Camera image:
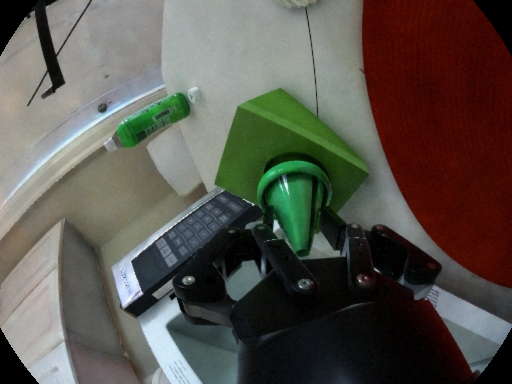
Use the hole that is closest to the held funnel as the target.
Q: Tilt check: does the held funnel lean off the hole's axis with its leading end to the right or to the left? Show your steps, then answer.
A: Leading end at (294, 191)
50 mm back along its center line: (300, 232)
If it were straight, that would be at (284, 228)
The difference has a component of 16.0 px to the right
At about 1.28 px/mm, that's 16.0 / 1.28 = 12.5 mm
Its back end leans asin(12.5 / 50) = 14° that way, so its leading end points to the left
=> left
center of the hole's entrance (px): (295, 184)
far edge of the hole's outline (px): (288, 210)
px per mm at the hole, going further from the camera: 0.8
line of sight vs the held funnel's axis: 41 degrees
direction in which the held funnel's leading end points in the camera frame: [0.04, -0.64, 0.76]
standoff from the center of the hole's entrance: 10.4 mm
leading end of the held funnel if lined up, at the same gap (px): (293, 190)
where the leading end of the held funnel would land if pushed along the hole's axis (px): (295, 185)
